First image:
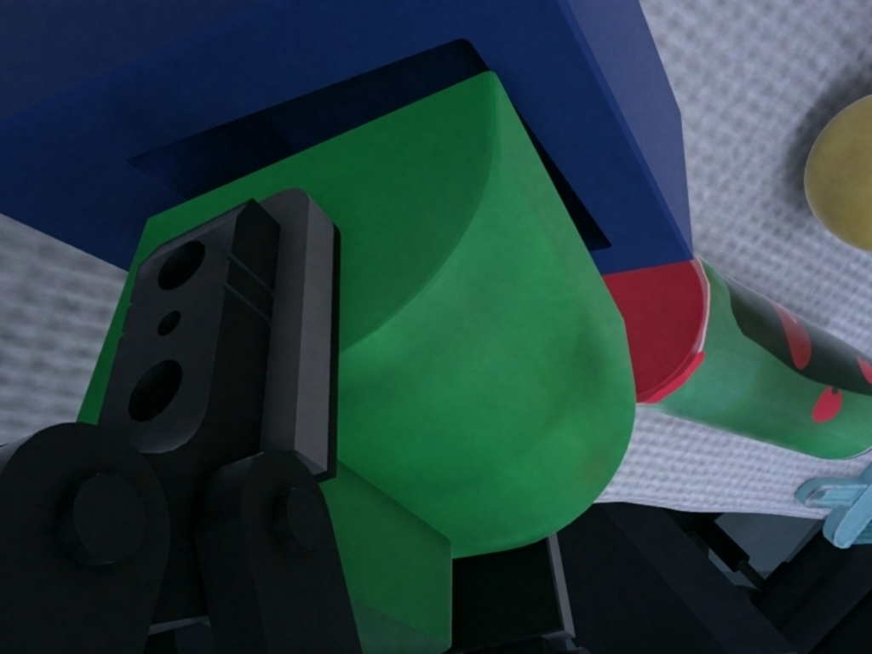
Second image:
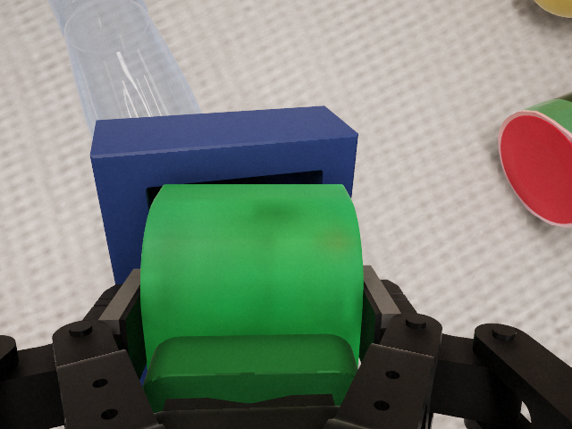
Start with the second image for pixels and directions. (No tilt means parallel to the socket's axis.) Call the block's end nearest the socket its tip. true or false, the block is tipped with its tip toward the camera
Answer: false
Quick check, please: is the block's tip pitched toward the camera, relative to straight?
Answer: No
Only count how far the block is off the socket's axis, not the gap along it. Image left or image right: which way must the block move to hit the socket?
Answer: Image left
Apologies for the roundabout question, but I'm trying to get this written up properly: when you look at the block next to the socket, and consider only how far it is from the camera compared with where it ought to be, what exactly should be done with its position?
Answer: Move it farther from the camera
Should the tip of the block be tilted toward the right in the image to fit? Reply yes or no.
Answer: no
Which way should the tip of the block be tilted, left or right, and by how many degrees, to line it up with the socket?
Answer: Left, 10 degrees
